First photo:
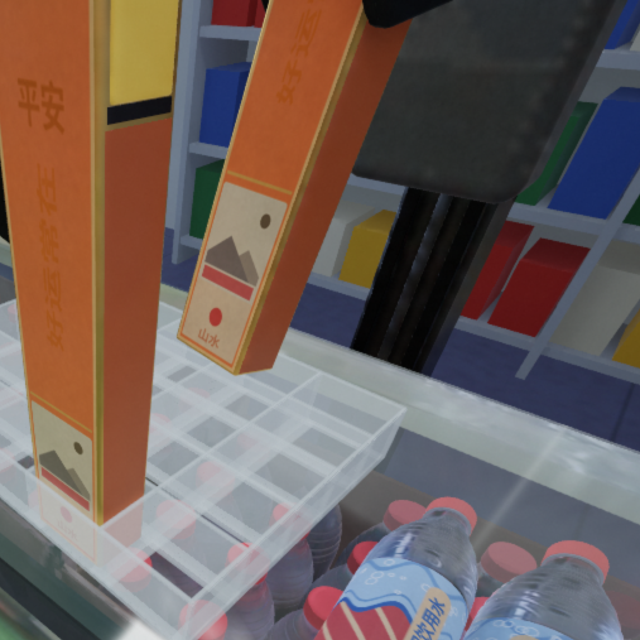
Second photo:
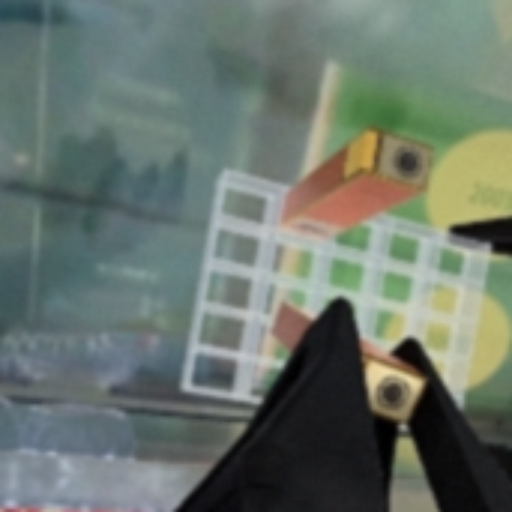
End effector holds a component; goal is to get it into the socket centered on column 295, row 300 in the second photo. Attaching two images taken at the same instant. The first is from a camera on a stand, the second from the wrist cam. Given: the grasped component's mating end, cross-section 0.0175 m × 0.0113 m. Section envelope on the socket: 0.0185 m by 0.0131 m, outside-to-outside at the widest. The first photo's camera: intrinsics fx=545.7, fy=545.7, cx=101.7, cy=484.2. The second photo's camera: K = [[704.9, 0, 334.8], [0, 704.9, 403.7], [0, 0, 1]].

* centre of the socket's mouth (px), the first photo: (190, 415)
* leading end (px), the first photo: (222, 354)
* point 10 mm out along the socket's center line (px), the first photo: (195, 373)
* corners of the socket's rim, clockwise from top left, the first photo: (135, 409), (176, 385), (246, 422), (206, 451)
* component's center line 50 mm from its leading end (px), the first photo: (329, 37)
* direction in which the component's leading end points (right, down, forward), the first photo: [-0.18, 0.79, 0.59]
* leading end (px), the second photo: (301, 326)
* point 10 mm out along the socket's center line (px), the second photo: (304, 297)
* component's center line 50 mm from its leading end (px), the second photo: (343, 358)
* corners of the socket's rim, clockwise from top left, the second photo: (271, 274), (325, 286), (318, 325), (264, 314)
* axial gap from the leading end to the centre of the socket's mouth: 10.1 mm
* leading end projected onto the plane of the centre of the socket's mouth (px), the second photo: (291, 328)
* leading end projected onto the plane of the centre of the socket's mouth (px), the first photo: (215, 396)

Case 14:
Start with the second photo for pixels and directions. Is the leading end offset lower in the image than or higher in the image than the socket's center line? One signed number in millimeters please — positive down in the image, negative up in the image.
8.6

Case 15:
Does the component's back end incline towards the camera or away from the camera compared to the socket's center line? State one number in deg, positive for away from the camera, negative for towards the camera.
-7

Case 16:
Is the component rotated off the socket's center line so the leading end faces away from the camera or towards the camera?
away

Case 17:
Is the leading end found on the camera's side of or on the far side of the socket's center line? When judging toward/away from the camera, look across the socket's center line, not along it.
camera's side

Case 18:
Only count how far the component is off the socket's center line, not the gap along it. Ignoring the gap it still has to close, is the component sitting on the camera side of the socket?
Yes

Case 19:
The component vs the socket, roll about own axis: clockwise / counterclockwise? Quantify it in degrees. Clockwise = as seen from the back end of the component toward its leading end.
clockwise, 9°

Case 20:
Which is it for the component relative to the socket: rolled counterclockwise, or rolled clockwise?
clockwise

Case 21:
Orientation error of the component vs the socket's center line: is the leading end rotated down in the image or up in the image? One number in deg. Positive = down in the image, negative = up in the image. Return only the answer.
-10

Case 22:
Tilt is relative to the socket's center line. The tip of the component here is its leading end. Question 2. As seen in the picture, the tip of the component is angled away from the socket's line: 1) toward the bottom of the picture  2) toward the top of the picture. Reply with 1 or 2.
2

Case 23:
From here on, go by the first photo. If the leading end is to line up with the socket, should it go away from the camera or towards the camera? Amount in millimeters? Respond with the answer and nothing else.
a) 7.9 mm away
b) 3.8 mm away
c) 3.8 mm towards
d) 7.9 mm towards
d

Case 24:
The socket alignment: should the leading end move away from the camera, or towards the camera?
towards
